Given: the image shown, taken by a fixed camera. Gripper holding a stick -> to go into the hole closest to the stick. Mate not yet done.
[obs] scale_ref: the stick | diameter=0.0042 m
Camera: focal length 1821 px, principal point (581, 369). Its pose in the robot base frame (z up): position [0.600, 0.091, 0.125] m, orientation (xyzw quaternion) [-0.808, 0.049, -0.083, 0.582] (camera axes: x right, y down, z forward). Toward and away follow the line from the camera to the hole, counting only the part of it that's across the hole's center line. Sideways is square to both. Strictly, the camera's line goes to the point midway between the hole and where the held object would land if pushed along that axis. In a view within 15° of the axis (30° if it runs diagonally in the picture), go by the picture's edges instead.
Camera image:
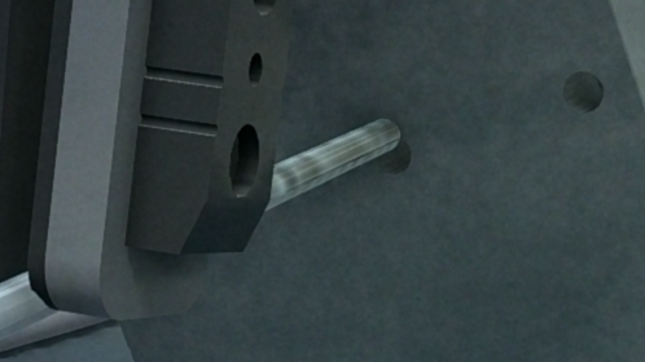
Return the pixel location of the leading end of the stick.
(387, 133)
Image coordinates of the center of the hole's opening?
(392, 154)
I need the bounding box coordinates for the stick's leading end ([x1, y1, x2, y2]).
[372, 117, 402, 148]
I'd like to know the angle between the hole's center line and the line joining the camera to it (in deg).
23 degrees
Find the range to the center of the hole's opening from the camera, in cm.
25.2 cm
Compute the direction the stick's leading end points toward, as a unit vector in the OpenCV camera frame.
[0.23, -0.27, 0.93]
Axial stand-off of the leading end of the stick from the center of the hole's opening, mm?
2.8 mm
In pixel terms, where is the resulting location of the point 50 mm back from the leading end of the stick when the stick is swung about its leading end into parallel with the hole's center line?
(222, 206)
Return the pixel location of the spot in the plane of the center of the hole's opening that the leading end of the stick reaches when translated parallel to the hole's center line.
(395, 130)
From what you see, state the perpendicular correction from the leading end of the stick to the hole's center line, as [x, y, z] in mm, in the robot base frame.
[-0.2, 0.1, -3.4]
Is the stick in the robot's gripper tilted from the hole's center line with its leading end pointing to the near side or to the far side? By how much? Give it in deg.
Far side, 2 degrees
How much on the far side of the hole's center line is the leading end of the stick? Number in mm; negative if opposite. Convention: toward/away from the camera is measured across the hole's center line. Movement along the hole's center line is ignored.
-1.9
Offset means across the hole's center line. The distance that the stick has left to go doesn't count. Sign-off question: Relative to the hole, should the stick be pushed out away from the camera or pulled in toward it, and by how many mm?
Out away from the camera, 1.9 mm
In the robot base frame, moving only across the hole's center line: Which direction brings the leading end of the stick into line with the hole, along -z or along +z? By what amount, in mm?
-z, 3.4 mm
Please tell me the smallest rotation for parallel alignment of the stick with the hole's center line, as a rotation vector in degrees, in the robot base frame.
[1, 0, -2]
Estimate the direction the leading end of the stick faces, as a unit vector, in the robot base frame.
[0.40, 0.92, -0.01]
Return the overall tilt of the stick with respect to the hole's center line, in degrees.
2 degrees
